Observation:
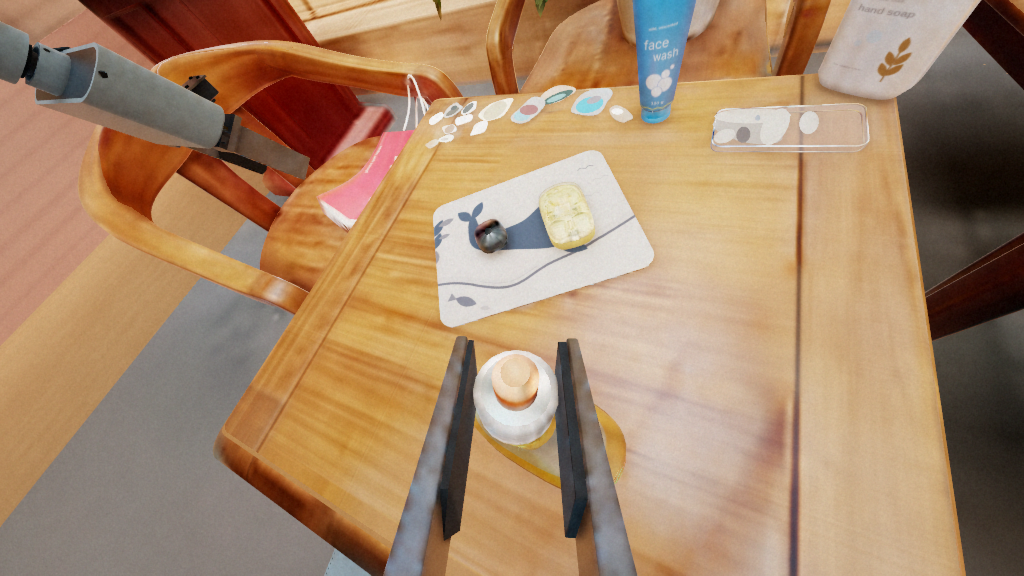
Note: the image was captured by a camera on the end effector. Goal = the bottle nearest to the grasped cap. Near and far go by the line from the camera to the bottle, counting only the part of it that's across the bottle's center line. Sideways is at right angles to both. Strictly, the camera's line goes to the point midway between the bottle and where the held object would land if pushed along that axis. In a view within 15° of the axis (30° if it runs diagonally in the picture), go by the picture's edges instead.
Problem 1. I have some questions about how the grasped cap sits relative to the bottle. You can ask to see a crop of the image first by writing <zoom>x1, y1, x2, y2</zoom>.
<zoom>440, 330, 580, 470</zoom>
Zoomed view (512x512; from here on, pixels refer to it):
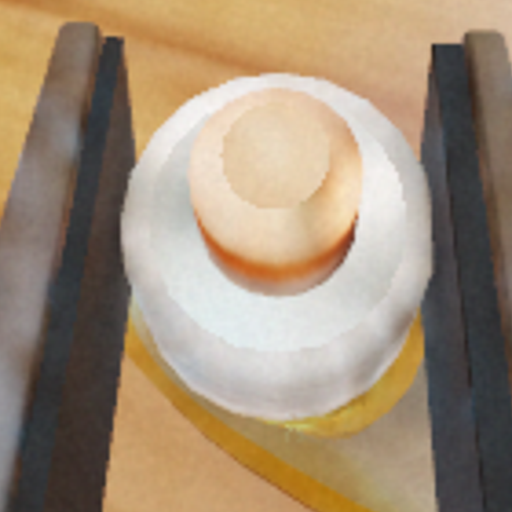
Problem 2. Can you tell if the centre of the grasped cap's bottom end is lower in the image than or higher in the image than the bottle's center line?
higher
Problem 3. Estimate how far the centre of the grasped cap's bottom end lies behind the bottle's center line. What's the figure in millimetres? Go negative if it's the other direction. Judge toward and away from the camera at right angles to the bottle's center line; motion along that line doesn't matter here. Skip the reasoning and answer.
+1.5
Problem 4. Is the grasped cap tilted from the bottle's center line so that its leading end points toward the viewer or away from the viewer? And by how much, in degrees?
away, 11 degrees
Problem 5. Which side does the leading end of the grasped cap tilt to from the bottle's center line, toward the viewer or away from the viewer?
away
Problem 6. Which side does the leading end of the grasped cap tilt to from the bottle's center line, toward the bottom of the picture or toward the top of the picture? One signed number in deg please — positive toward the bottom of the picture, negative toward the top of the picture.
+12
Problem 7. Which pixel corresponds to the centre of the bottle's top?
(292, 303)
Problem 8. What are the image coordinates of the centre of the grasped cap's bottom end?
(279, 267)
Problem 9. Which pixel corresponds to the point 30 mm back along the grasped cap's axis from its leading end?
(276, 178)
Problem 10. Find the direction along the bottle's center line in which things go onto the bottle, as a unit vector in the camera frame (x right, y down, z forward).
[0.29, 0.47, 0.83]
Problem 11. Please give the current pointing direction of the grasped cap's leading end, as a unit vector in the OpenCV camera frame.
[0.02, 0.55, 0.83]
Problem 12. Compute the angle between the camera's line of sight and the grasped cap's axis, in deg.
14 degrees
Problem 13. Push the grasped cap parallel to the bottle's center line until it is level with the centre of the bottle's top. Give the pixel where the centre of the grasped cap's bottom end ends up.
(293, 275)
